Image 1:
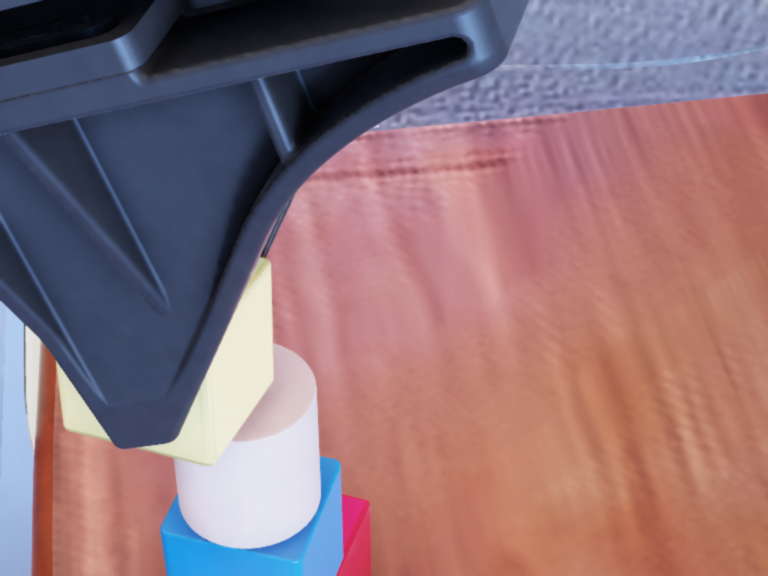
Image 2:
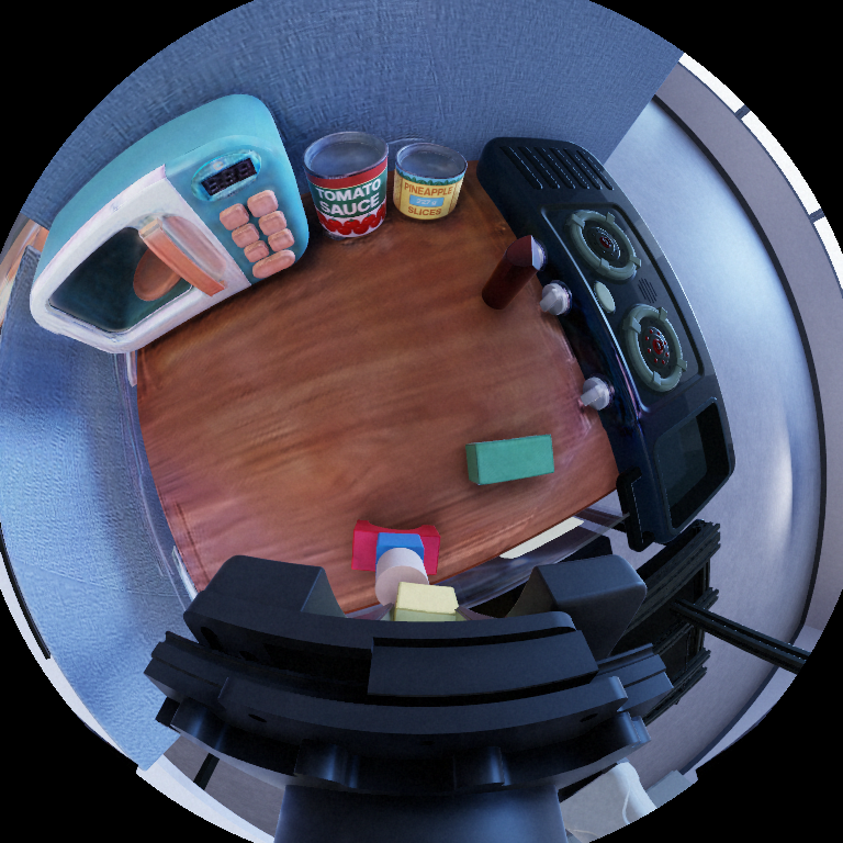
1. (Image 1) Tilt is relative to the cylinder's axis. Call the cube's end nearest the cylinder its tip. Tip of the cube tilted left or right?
Left
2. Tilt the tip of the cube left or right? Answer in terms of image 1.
Right
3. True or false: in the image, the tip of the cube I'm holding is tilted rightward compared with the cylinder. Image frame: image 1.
False
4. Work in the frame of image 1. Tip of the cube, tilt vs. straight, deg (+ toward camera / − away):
5.6°
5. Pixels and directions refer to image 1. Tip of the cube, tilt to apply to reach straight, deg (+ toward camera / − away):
-5.6°
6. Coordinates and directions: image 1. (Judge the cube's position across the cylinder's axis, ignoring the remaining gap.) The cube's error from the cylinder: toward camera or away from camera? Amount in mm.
Toward camera, 5.5 mm.
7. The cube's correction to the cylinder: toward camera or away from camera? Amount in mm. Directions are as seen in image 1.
Away from camera, 5.5 mm.
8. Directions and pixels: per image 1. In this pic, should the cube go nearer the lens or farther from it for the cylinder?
Farther
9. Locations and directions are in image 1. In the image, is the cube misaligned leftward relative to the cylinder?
Yes
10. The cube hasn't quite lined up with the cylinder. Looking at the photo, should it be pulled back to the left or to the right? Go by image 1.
It should be pulled back to the right.
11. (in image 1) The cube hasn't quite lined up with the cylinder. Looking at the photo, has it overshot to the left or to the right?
It has overshot to the left.
